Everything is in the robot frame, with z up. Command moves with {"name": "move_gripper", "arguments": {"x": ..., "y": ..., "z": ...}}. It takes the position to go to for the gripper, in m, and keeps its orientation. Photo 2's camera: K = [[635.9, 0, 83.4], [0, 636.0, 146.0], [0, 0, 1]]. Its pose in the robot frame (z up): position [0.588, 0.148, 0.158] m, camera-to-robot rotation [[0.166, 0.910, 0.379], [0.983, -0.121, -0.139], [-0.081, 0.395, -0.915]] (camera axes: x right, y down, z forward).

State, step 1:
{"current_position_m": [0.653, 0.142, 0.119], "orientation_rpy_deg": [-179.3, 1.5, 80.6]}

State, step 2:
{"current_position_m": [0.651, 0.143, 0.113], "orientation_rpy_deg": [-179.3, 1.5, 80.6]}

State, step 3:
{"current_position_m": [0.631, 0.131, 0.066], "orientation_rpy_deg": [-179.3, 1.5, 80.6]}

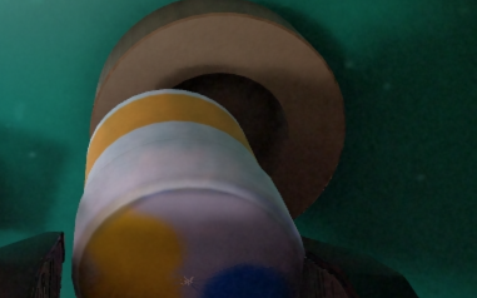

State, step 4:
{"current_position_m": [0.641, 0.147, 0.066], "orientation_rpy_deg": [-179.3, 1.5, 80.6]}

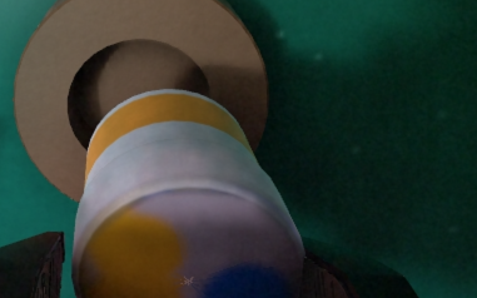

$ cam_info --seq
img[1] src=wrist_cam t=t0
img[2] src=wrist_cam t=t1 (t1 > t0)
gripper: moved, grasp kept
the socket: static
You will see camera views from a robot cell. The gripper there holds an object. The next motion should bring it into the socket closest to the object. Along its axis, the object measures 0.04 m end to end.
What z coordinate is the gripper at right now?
0.066
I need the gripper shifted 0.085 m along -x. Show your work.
Now at [0.641, 0.147, 0.066]
Move by [-0.085, 0.000, 0.000]
x: 0.641 - 0.085 = 0.556
y: 0.147 + 0.000 = 0.147
z: 0.066 + 0.000 = 0.066
=> {"name": "move_gripper", "arguments": {"x": 0.556, "y": 0.147, "z": 0.066}}
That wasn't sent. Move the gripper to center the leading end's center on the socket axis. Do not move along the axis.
{"name": "move_gripper", "arguments": {"x": 0.637, "y": 0.142, "z": 0.066}}
